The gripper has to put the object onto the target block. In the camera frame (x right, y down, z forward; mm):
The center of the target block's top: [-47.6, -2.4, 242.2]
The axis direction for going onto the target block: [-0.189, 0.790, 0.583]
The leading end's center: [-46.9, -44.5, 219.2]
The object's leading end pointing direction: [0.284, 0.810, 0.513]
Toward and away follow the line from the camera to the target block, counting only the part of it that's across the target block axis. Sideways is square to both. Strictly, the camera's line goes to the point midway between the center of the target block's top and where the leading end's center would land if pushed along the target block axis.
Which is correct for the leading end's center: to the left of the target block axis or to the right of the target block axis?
left
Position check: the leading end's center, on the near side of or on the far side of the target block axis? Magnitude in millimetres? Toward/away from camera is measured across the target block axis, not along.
7.5 mm to the far side
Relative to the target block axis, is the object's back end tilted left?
yes
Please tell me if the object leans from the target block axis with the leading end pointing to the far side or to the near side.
near side
